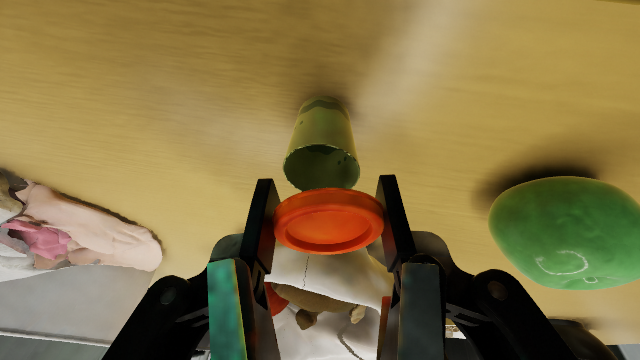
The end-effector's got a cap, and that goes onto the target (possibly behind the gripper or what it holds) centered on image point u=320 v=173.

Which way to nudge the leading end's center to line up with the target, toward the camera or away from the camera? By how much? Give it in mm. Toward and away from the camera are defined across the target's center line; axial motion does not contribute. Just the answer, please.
4.1 mm away

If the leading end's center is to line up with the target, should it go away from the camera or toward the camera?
away
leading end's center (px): [328, 219]

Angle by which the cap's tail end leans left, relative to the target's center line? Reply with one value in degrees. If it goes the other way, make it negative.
-8

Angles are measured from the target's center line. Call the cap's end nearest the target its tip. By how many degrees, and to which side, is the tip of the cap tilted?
8° to the left
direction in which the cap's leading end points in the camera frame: [-0.02, -0.77, 0.64]
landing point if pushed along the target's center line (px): [333, 170]
